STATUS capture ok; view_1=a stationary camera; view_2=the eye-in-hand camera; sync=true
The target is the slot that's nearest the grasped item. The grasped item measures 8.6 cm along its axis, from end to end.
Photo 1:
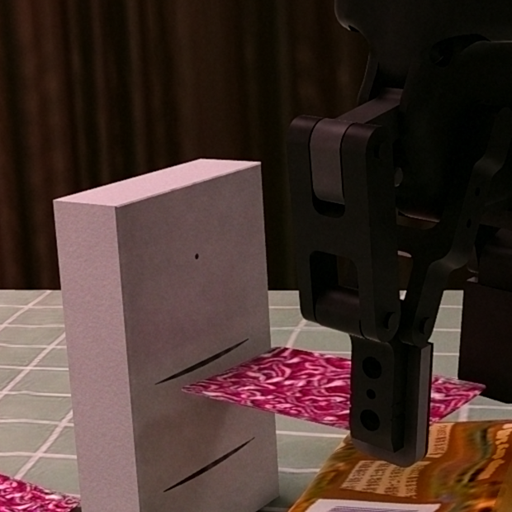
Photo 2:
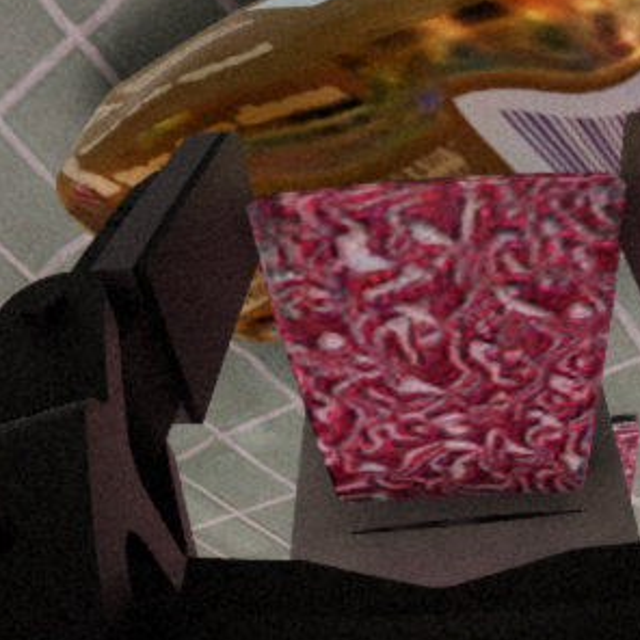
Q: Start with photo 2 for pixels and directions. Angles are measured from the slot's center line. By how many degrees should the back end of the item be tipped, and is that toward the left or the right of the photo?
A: 3°, toward the left.

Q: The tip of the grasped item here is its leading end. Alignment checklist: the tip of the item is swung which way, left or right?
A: left

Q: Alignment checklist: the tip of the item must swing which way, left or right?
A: right
